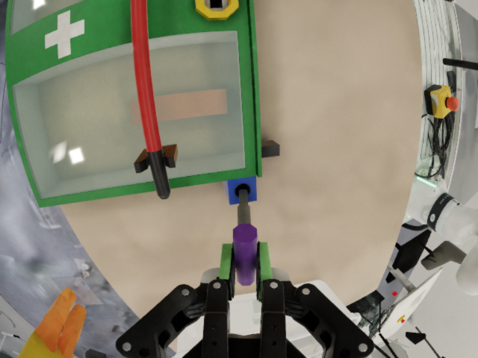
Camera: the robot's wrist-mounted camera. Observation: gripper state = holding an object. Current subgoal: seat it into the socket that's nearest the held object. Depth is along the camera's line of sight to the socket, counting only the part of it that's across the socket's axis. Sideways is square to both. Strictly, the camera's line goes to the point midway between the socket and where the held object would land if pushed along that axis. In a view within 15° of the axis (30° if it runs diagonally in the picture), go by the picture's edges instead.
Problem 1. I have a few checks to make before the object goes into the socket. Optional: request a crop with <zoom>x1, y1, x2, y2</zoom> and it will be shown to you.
<zoom>180, 130, 280, 230</zoom>
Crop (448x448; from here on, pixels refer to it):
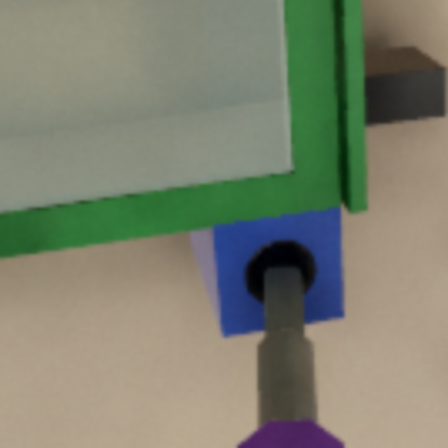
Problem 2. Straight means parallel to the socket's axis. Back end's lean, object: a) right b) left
b
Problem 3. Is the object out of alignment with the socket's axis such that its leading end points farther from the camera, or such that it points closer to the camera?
closer
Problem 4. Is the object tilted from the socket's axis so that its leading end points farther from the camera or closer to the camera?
closer
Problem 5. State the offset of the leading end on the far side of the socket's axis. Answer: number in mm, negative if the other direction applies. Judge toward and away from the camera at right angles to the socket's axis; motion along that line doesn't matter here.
-0.2
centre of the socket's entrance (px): (280, 273)
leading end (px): (282, 276)
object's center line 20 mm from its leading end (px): (285, 344)
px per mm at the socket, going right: 4.6
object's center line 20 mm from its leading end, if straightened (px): (305, 321)
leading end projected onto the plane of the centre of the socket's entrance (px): (280, 272)
